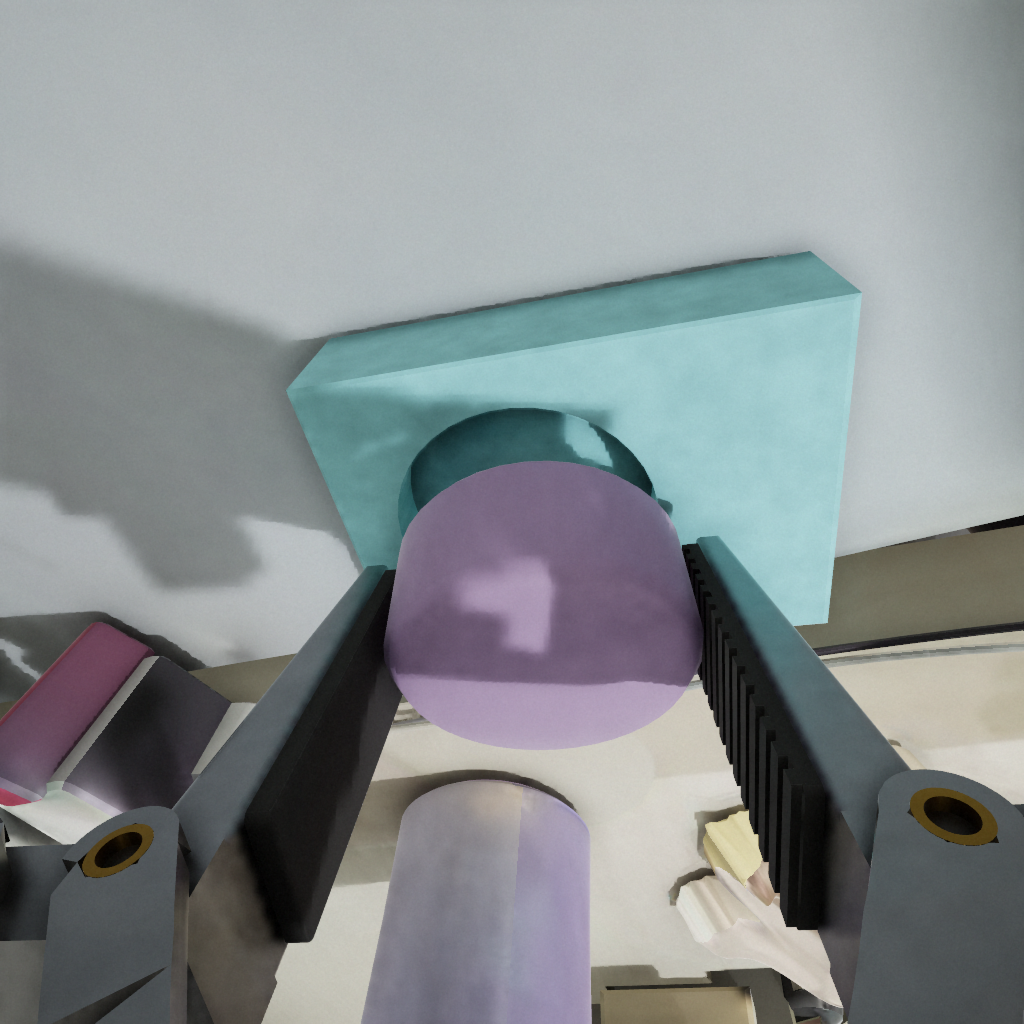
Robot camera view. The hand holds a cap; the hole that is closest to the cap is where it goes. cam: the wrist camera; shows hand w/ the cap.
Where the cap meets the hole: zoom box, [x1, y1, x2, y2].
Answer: [310, 300, 890, 880]
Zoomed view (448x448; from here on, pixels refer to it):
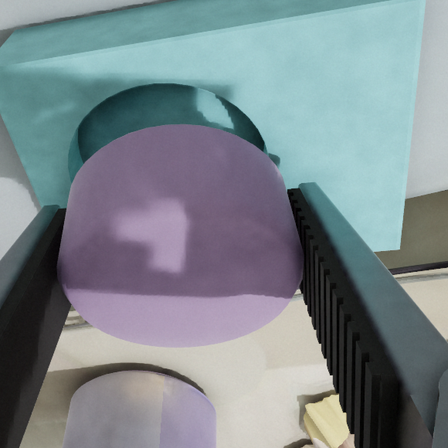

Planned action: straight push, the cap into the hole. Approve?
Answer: Not yet. Swing the cap's back end 5° to the left and 8° toward the viewer, pivoting on its leading end. Move the cap 3.2 mm to the left. Then slide it straight in.
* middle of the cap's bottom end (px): [176, 204]
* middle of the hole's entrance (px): [167, 174]
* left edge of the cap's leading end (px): [70, 202]
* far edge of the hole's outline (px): [162, 246]
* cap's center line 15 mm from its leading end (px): [179, 251]
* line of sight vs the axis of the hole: 37°
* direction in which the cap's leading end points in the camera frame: [0.00, -0.68, 0.73]
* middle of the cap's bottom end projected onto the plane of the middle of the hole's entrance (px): [178, 175]
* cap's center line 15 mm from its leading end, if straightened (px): [174, 245]
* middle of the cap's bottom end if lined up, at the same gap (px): [164, 203]
